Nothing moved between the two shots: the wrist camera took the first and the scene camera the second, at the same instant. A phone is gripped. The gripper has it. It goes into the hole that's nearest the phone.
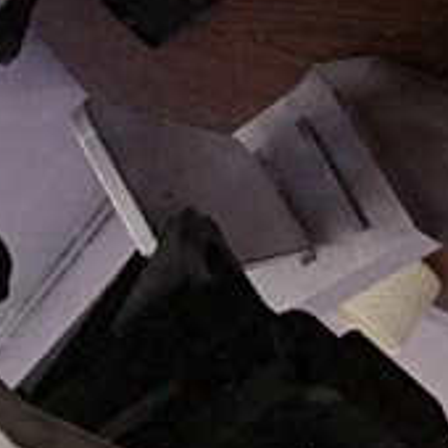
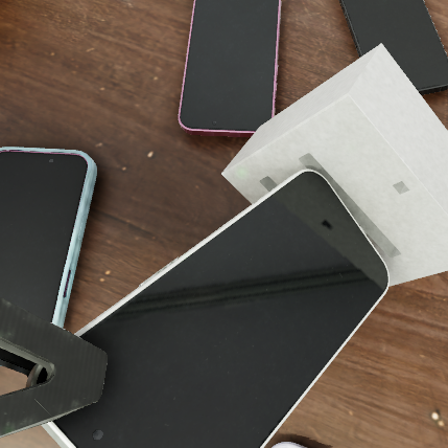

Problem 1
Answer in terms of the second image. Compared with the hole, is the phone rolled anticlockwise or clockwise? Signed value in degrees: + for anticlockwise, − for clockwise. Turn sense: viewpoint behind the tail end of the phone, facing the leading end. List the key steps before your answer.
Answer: Across its leading end, its midline runs from [318, 174] to [385, 270]
Matched to the hole, that would run from [321, 173] to [382, 271]
So it's rolled about 4° anticlockwise
So: +4
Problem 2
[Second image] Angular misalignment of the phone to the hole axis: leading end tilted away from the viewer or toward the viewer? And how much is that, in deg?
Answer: 6° away
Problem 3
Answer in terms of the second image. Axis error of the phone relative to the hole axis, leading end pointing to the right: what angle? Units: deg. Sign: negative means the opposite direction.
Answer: +14
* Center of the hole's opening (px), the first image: [281, 203]
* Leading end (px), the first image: [271, 194]
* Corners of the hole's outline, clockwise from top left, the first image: [249, 154], [261, 146], [317, 259], [303, 267]
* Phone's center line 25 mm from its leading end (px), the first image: [255, 193]
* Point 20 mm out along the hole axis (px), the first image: [263, 195]
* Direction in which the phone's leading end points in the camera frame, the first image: [0.42, 0.16, 0.89]
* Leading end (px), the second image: [352, 223]
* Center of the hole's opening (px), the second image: [352, 208]
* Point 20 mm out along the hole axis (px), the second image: [337, 236]
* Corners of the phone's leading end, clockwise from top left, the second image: [313, 177], [323, 171], [390, 268], [379, 272]
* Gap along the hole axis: 7.1 mm
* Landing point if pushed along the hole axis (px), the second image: [357, 213]
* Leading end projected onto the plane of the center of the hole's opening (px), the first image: [278, 197]
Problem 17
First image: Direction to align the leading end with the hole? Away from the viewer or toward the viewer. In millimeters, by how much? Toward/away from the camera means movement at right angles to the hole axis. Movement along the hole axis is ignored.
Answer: 3.3 mm toward
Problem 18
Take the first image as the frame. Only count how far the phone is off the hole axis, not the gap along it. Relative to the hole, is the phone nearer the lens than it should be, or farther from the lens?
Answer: Farther
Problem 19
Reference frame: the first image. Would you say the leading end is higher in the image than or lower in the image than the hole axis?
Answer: Higher
